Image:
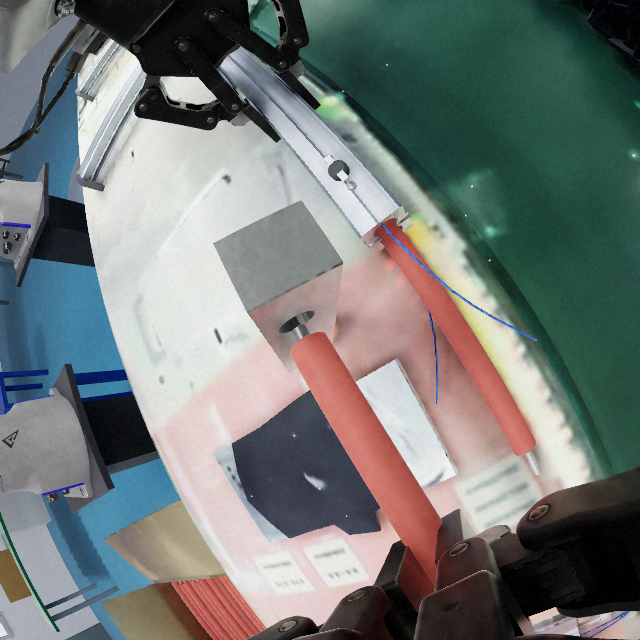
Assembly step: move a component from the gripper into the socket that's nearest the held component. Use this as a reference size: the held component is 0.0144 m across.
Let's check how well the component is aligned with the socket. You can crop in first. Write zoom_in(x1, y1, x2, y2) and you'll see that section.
zoom_in(190, 270, 390, 470)
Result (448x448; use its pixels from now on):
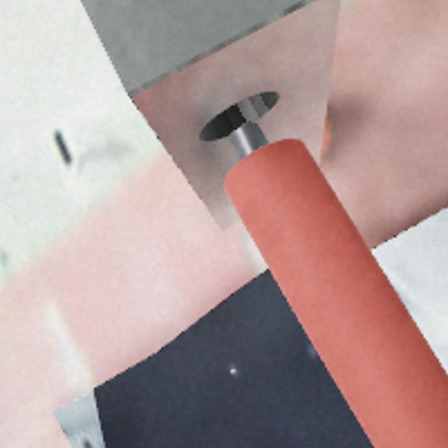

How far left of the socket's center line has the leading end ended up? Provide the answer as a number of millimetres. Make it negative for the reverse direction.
0.7

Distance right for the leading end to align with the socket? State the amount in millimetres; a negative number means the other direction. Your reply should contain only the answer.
0.7

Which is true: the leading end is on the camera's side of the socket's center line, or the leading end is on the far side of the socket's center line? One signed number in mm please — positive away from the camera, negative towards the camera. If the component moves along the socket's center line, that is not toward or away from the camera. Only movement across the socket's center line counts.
-4.4

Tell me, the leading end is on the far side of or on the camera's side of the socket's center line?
camera's side

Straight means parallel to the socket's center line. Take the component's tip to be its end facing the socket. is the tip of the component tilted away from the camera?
yes

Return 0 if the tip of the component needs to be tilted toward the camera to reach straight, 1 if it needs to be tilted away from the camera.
0

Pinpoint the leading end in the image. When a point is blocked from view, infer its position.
x=242, y=129

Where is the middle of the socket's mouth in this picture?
x=239, y=116

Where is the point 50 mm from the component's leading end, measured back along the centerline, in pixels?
x=407, y=405

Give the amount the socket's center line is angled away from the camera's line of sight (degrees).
74 deg

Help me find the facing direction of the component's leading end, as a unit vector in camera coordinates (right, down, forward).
[-0.49, -0.79, 0.37]

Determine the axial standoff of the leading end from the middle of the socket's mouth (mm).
3.4 mm

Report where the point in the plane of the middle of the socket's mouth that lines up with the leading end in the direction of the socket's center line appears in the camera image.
x=232, y=112
